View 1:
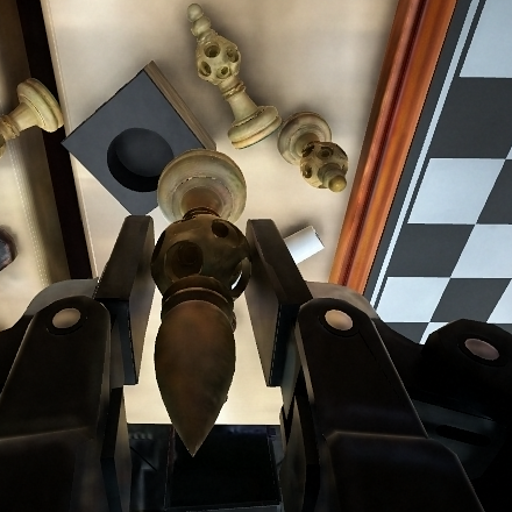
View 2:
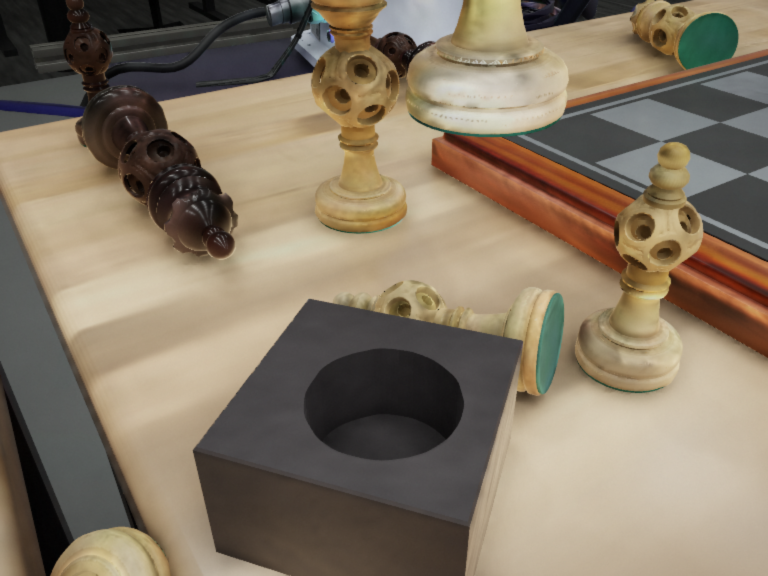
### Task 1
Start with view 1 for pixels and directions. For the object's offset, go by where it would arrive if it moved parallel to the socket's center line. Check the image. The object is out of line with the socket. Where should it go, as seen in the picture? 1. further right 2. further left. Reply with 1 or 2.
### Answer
2
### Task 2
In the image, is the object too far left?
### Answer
No
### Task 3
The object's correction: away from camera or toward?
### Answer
Away from the camera.
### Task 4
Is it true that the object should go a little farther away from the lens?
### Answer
Yes
